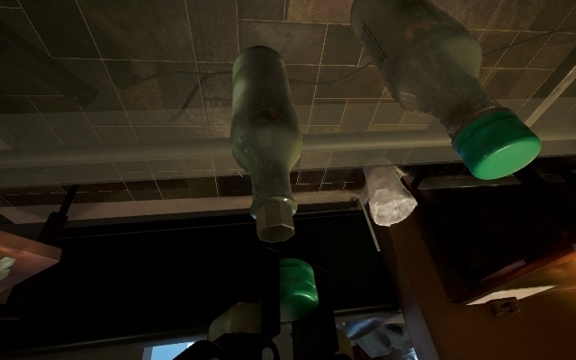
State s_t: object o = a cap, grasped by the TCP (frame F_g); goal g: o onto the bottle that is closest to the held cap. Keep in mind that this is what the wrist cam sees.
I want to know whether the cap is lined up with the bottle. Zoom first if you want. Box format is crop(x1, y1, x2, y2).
crop(200, 180, 350, 330)
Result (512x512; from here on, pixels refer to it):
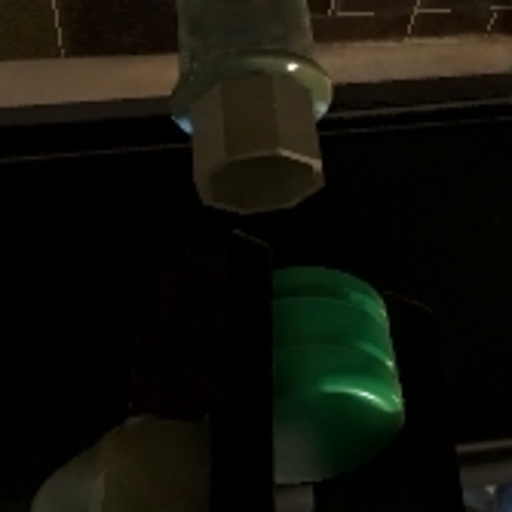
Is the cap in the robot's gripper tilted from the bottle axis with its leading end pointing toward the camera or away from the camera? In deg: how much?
14° away
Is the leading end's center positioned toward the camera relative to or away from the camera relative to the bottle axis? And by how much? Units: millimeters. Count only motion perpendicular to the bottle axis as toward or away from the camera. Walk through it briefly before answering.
Leading end at x=294, y=322, bottle at x=260, y=183
Gap along the axis ≈ 21.4 mm
Pushed straight on, it lands at x=278, y=185
Its miss has a component of 5.0 px away from the camera
Scale that way ≈ 3.04 px/mm
Offset = 5.0 / 3.04 = 1.6 mm
So: 1.6 mm away
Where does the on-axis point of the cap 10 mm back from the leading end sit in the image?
x=301, y=388
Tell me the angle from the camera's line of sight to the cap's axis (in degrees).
57
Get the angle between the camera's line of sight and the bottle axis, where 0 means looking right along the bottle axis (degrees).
62
